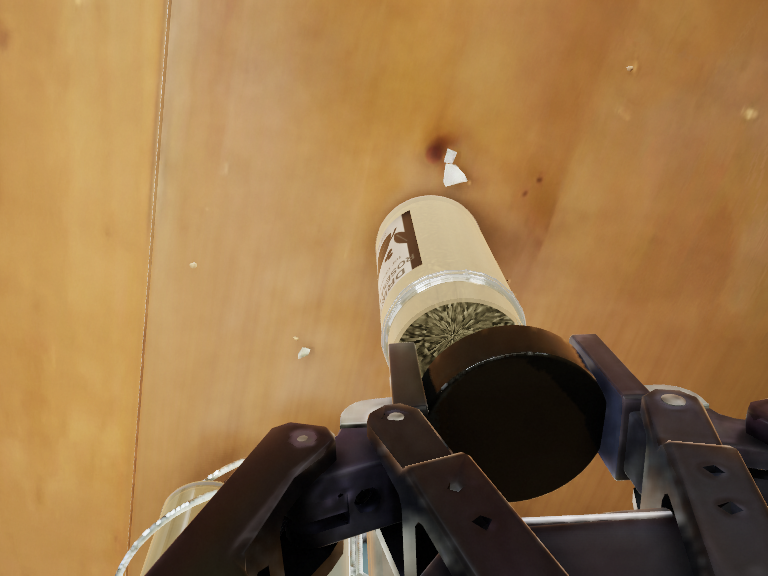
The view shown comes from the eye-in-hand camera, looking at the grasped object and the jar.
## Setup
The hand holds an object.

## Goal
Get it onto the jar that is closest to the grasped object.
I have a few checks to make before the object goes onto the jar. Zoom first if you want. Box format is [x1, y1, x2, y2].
[400, 230, 700, 530]
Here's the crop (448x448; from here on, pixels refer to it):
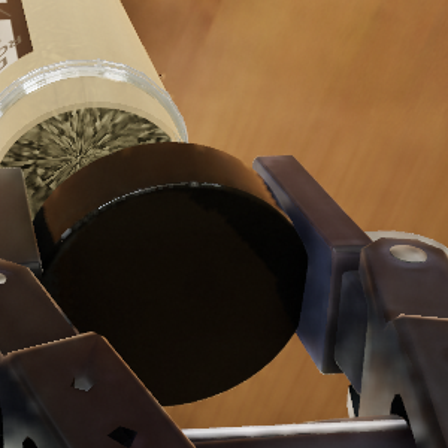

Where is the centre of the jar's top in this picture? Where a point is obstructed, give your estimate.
(90, 196)

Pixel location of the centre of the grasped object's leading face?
(153, 256)

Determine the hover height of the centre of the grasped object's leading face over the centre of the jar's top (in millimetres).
18.2

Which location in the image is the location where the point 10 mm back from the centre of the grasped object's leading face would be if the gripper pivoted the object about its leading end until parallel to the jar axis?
(166, 293)

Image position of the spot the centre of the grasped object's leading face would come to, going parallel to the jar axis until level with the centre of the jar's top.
(133, 197)

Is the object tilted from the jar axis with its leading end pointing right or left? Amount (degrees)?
1° left

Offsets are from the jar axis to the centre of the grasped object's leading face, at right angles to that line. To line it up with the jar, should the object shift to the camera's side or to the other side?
the camera's side

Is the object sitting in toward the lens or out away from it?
out

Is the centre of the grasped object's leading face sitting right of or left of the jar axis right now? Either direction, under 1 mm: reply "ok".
Right

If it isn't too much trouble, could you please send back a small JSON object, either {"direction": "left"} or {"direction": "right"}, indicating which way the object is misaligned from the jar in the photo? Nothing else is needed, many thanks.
{"direction": "right"}
